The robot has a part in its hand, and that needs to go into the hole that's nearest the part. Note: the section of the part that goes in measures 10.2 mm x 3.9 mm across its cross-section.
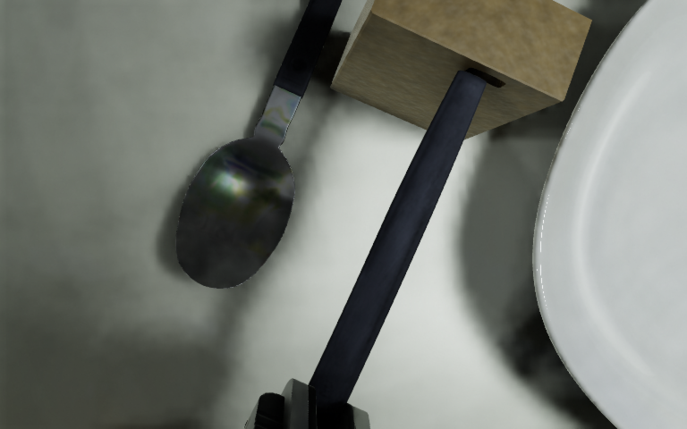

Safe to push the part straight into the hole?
Not yet. Tilt the part's tail end 4 degrees right, pivoting on its leading end. Turn it 12 degrees clockwise, as seen from its tail end. Move the part 3.5 mm right. Then guide it straight in.
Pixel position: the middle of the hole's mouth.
(485, 77)
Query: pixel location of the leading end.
(473, 75)
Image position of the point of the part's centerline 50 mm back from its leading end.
(400, 232)
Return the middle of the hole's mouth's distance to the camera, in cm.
15.2 cm
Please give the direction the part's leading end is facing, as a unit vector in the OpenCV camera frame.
[0.42, -0.90, 0.06]
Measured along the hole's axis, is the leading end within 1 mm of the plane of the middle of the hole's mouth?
Yes
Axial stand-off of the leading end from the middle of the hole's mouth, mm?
0.6 mm
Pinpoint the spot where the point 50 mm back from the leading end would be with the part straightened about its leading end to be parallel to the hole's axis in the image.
(413, 238)
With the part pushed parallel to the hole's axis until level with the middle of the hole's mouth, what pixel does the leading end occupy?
(473, 73)
